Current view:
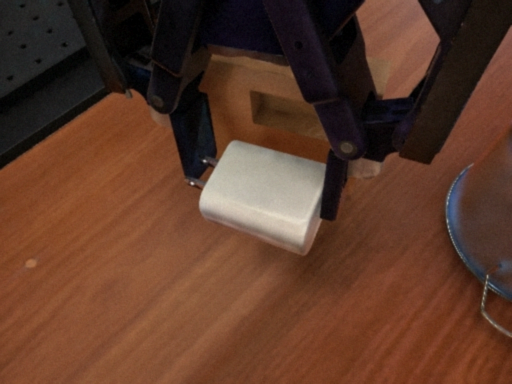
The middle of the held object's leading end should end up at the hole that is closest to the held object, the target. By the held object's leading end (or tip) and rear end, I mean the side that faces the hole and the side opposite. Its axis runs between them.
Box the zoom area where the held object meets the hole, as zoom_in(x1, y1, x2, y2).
zoom_in(120, 60, 390, 330)
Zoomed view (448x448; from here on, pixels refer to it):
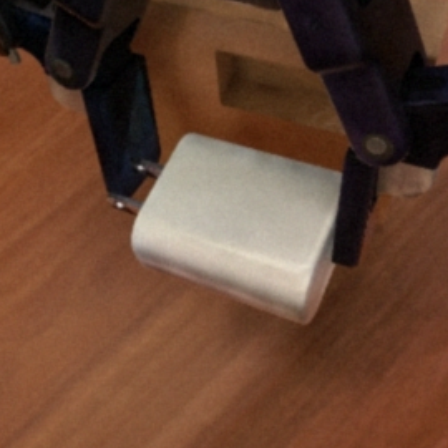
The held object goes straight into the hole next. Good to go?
Not yet. Swing the held object's rear end 5° right, pivoting on its leading end. Roll it 6° clockwise, as seen from its rear end. Shift the held object 0.7 mm left and 1.8 mm to the near side. Then guide it straight in.
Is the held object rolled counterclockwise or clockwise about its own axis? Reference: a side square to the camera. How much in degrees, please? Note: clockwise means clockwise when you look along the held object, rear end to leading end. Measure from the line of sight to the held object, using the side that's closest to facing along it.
counterclockwise, 19°
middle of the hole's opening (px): (297,96)
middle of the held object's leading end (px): (274,165)
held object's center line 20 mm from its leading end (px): (246,225)
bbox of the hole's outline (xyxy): [214, 49, 388, 141]
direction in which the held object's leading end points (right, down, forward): [0.41, -0.82, 0.40]
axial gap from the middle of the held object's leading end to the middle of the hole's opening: 23.4 mm
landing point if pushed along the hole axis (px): (298,101)
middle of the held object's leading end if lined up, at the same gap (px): (273,161)
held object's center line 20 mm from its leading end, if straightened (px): (252,227)
